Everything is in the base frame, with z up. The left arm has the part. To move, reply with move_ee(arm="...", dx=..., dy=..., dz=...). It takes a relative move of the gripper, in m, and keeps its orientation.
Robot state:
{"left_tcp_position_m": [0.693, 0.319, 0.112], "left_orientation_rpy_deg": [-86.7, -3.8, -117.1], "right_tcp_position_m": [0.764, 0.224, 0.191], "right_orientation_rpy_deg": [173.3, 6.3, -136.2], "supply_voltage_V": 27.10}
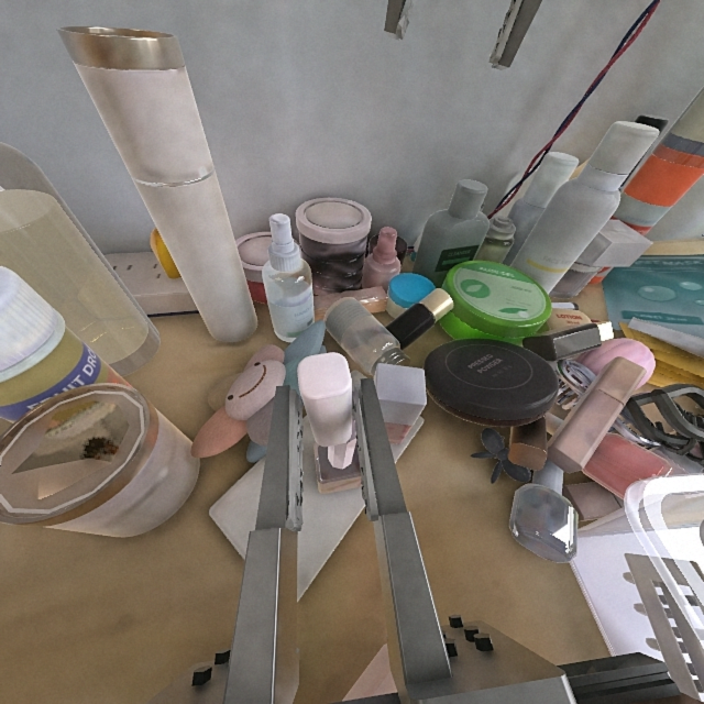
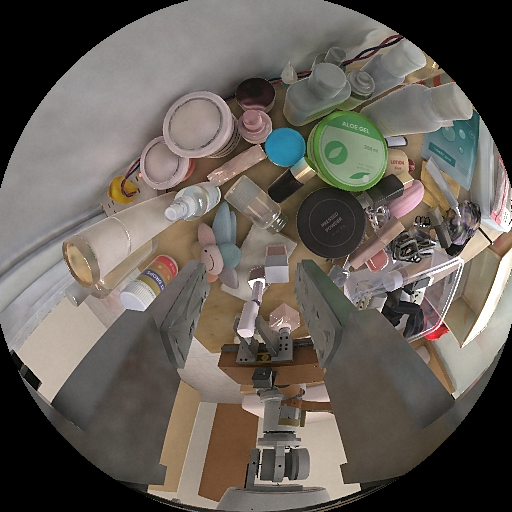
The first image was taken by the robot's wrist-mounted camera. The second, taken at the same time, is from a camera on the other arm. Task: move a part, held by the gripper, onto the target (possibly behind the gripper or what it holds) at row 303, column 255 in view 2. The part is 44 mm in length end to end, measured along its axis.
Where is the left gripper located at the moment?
[0.693, 0.319, 0.112]
